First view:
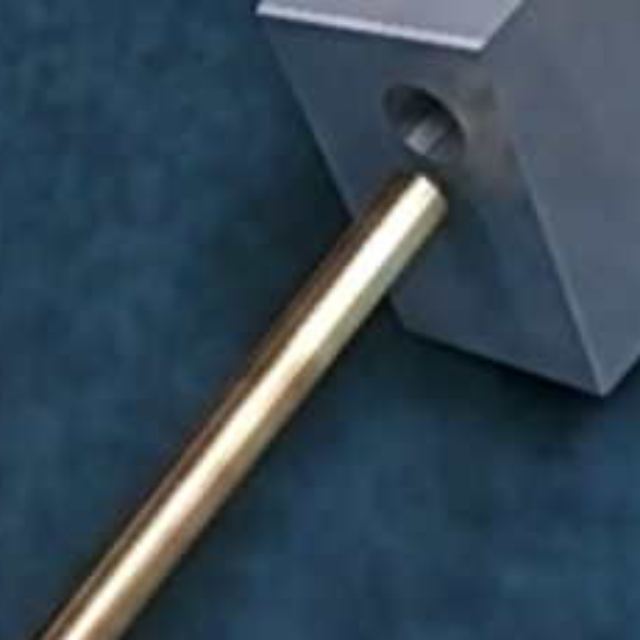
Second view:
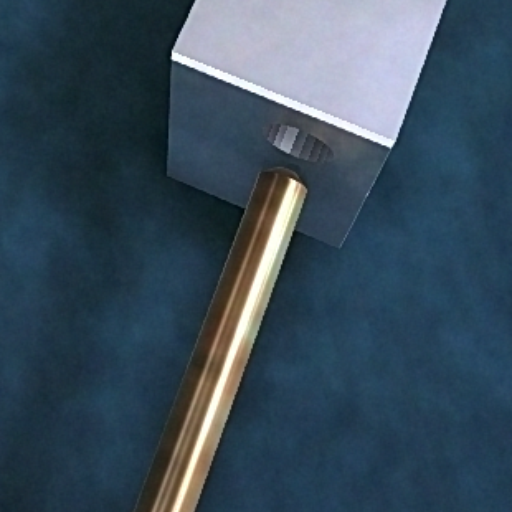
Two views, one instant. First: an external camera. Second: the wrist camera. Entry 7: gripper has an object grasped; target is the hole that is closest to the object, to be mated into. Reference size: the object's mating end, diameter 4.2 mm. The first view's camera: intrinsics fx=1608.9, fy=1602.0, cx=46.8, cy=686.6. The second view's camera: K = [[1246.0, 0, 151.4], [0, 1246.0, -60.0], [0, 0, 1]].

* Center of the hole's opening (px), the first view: (424, 124)
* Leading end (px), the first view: (427, 182)
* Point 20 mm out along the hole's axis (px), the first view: (213, 360)
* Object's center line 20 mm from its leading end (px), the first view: (237, 429)
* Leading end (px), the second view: (287, 171)
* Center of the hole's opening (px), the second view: (297, 143)
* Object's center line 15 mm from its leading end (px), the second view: (223, 345)
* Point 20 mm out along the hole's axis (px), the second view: (203, 379)
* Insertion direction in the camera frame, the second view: [0.40, -0.80, 0.44]
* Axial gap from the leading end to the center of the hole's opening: 1.3 mm
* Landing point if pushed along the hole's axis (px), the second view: (292, 157)
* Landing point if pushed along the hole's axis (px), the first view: (441, 167)
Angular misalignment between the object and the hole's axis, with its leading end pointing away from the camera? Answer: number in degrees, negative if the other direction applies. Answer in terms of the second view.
-4
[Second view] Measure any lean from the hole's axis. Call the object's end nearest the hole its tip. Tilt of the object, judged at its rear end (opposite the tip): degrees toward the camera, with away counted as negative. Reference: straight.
-4°
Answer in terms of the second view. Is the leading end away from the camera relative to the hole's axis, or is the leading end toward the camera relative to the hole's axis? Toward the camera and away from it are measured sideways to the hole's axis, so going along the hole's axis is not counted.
Away
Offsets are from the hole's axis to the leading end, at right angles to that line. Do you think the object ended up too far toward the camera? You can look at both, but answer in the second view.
No
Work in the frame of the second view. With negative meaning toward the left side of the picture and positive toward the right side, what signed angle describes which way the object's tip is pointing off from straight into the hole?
-2°
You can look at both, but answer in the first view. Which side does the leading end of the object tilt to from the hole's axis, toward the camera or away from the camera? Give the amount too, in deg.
1 degree toward
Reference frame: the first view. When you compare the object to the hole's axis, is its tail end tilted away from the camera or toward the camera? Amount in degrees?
1 degree away
